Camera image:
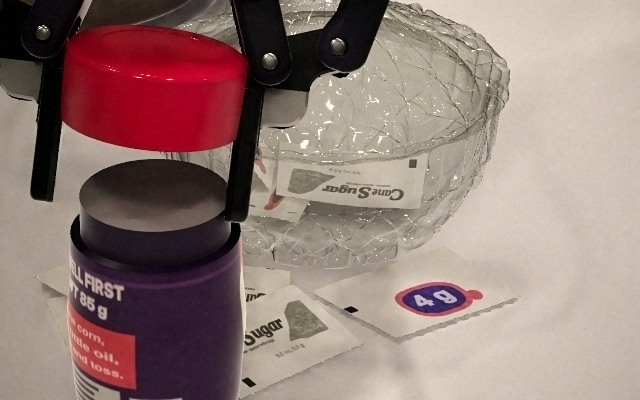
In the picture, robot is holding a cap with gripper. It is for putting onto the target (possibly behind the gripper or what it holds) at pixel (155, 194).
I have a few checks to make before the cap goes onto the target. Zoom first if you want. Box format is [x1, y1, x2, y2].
[0, 0, 290, 290]
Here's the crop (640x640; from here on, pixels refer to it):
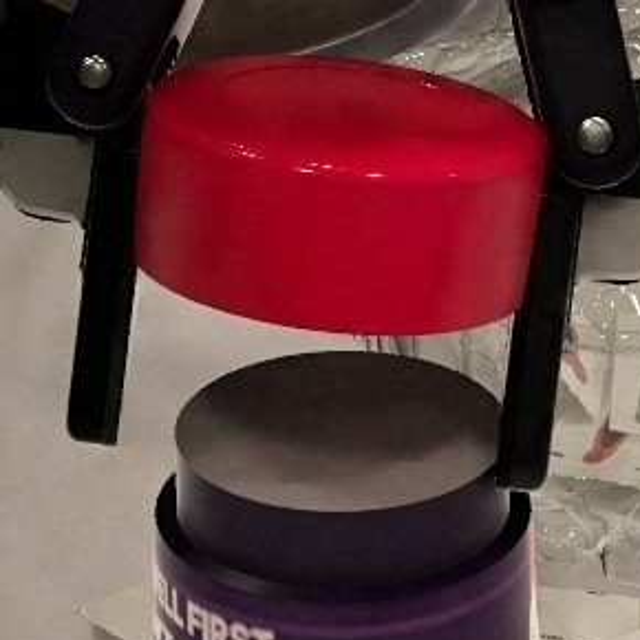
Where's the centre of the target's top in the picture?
(342, 428)
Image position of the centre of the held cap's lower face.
(330, 268)
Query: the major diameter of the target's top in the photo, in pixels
331 px
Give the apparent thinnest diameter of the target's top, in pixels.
158 px
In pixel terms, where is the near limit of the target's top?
(343, 511)
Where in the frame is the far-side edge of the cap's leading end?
(325, 206)
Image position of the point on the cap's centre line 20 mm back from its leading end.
(347, 115)
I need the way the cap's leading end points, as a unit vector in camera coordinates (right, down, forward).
[-0.13, 0.93, 0.33]
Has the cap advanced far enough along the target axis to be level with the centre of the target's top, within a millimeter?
No
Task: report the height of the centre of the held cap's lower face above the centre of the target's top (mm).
19.7 mm
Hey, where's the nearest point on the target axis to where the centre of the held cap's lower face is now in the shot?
(340, 289)
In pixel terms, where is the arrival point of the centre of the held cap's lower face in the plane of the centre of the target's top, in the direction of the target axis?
(332, 406)
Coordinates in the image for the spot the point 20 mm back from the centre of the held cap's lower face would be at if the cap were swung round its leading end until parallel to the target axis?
(328, 123)
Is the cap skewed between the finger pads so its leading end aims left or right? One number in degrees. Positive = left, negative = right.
+0.3
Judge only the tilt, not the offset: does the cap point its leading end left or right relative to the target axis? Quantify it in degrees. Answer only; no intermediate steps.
Left, 7.1°
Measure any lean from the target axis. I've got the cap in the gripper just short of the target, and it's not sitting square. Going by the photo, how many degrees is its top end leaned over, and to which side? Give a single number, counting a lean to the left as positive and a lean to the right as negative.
-7.1°
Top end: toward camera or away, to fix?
toward
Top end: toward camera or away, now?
away
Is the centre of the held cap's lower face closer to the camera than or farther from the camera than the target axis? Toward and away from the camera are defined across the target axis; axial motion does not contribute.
Farther
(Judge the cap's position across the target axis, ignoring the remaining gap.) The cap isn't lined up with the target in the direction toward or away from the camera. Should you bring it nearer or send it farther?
Nearer
